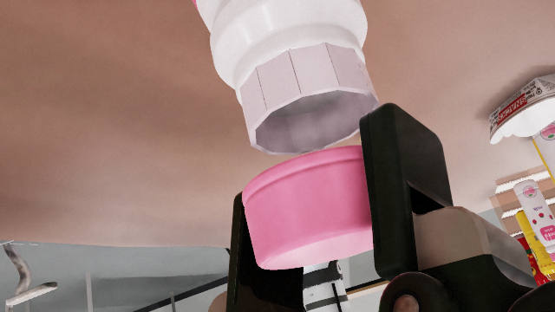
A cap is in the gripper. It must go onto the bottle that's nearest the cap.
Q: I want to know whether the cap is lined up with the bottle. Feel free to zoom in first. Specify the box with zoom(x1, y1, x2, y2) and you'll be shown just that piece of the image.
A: zoom(230, 72, 470, 312)
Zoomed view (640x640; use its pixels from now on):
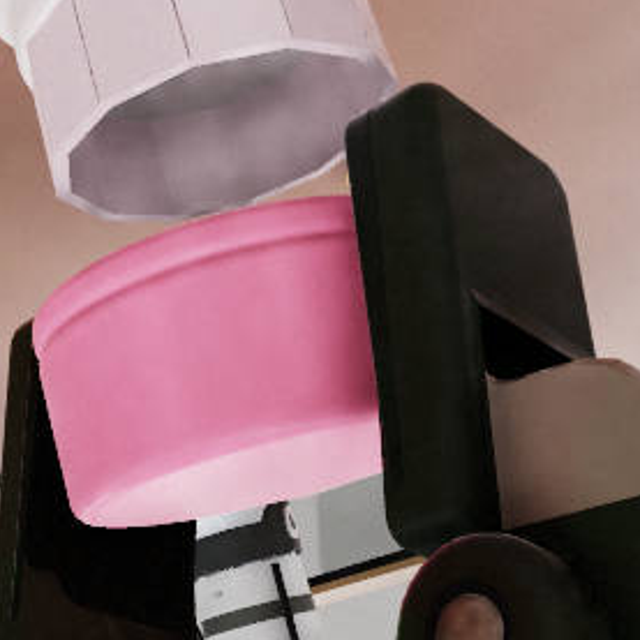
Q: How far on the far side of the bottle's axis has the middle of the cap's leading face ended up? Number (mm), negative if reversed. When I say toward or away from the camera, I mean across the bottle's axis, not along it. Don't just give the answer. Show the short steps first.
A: Leading end at x=230, y=282, bottle at x=224, y=142
Gap along the axis ≈ 11.2 mm
Pushed straight on, it lands at x=200, y=180
Its miss has a component of 30.3 px further from the camera
Scale that way ≈ 4.29 px/mm
Offset = 30.3 / 4.29 = 7.1 mm
Answer: 7.1
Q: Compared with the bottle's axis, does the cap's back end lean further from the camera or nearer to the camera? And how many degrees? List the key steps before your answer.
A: Leading end at x=230, y=282
10 mm back along its center line: x=257, y=380
If it were straight, that would be at x=258, y=379
The difference has a component of 0.4 px further from the camera
At about 2.58 px/mm, that's 0.4 / 2.58 = 0.2 mm
Its back end leans asin(0.2 / 10) = 1° that way, so its leading end points nearer to the camera
Answer: 1° further
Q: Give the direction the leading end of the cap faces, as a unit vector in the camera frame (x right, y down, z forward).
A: [-0.22, -0.90, 0.38]
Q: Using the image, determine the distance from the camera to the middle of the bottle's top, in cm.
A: 10.9 cm
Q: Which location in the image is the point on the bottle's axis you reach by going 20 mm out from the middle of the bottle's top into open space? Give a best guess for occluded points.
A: x=283, y=338
